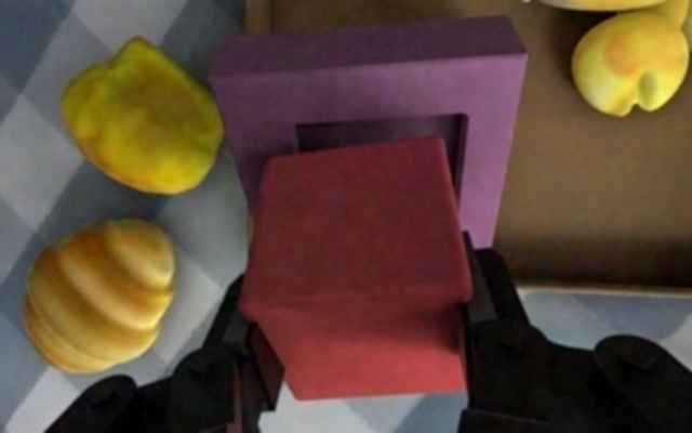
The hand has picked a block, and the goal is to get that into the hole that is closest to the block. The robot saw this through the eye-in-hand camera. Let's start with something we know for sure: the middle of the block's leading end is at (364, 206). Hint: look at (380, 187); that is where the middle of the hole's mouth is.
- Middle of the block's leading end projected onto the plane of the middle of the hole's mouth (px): (364, 193)

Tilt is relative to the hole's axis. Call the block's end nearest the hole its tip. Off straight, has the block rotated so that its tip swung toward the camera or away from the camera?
Toward the camera

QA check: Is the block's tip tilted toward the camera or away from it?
The tip is tilted 2° toward the camera.
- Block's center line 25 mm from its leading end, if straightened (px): (365, 268)
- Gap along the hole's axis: 6 mm
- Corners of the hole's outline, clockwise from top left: (287, 124), (469, 112), (455, 238), (312, 245)

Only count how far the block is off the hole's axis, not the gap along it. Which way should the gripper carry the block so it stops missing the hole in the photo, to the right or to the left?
It should carry it to the right.

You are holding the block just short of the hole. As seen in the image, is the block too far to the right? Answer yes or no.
No

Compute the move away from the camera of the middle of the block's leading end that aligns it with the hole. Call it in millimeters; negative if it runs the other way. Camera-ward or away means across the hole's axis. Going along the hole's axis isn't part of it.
-2

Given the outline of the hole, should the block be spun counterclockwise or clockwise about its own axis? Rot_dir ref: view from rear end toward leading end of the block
Clockwise

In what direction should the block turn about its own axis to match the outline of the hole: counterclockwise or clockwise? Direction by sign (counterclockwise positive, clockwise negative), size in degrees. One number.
-5
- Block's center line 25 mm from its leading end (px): (366, 270)

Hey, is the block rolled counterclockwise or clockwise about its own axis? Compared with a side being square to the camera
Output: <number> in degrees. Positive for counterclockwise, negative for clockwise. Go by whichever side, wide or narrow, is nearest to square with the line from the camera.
7
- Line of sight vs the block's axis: 46 degrees
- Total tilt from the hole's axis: 2 degrees
